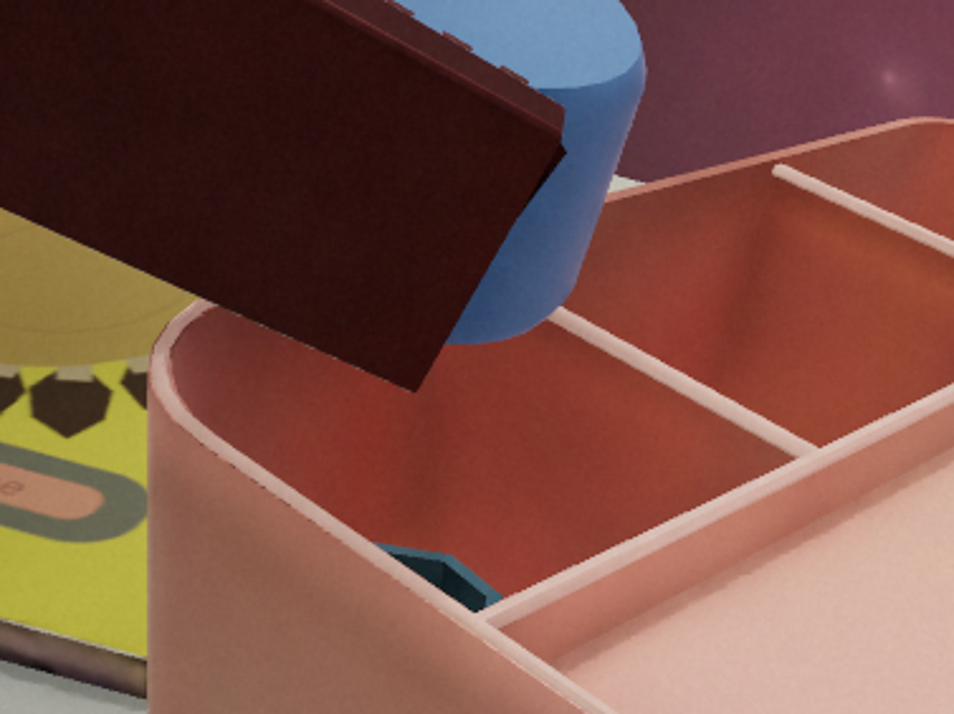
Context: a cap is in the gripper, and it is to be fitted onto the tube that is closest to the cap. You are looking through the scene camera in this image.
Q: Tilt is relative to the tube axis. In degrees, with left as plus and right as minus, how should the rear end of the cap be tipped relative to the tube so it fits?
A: +6°
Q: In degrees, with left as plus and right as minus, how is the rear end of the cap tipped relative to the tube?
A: -6°
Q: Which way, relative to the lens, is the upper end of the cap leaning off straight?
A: Toward the lens
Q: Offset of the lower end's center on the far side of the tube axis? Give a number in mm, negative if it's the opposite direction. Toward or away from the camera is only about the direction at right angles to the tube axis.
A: 0.6
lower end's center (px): (411, 252)
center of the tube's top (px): (392, 602)
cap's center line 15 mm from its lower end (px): (446, 72)
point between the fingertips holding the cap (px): (498, 127)
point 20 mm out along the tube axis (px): (407, 408)
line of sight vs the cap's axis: 59°
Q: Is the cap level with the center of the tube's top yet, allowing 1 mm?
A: no
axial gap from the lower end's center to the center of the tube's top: 33.3 mm
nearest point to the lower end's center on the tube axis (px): (418, 256)
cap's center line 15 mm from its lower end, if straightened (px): (425, 56)
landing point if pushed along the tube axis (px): (387, 598)
